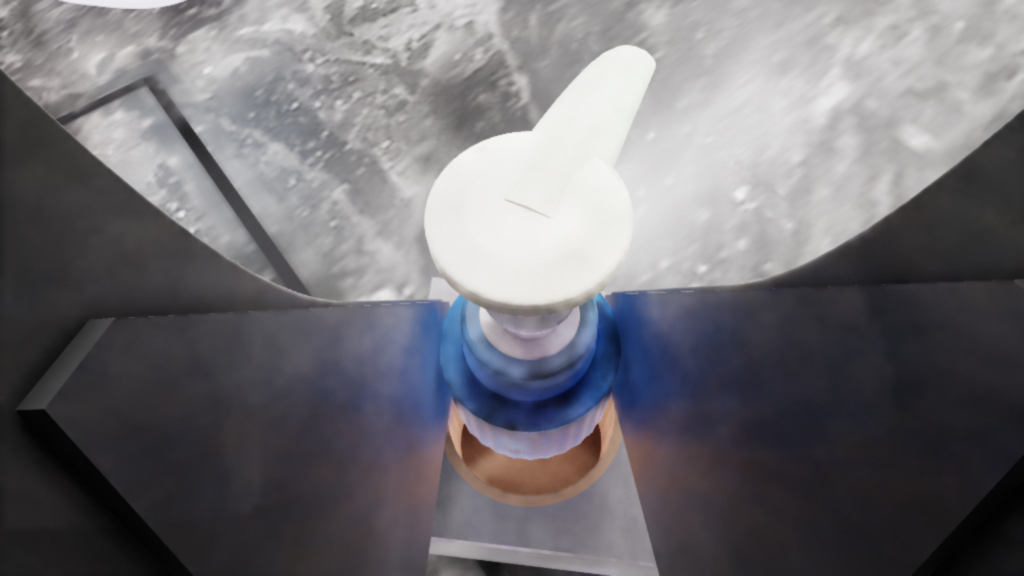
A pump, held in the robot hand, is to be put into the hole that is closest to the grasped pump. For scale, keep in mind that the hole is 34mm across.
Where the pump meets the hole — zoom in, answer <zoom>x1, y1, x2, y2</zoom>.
<zoom>250, 26, 800, 576</zoom>
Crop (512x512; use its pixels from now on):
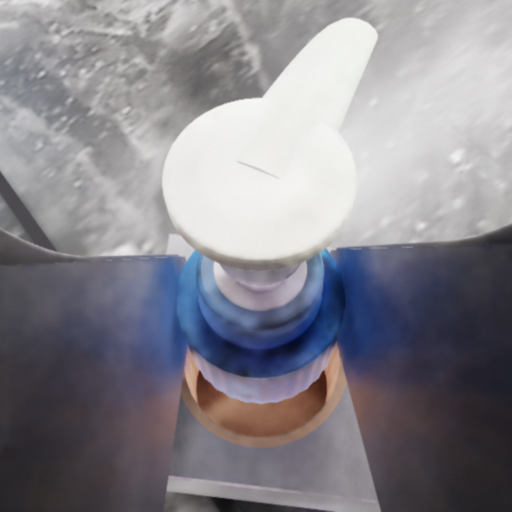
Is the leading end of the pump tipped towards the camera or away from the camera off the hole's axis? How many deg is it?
0°
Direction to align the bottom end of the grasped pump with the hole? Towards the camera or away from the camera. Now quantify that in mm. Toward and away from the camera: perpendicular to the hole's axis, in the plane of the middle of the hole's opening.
2.9 mm towards
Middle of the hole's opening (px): (261,356)
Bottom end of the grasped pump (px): (261,331)
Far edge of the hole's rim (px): (261,284)
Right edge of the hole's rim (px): (339,356)
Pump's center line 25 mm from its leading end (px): (261,282)
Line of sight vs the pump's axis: 19°
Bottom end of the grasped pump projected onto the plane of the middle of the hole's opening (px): (261,343)
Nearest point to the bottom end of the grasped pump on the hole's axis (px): (261,344)
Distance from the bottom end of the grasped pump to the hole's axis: 2.9 mm
